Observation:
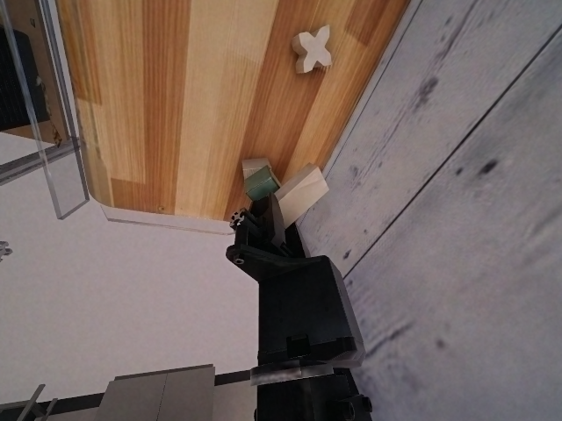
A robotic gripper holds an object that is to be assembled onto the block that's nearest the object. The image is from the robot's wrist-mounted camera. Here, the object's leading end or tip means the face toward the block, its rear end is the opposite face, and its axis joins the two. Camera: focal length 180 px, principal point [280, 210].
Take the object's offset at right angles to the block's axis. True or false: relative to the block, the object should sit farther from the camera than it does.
False

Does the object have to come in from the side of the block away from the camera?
Yes

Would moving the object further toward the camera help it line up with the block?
Yes

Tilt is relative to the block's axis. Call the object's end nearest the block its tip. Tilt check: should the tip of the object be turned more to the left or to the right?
right

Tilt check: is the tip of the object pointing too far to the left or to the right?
left

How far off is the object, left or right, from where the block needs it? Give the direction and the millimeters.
8.5 mm right
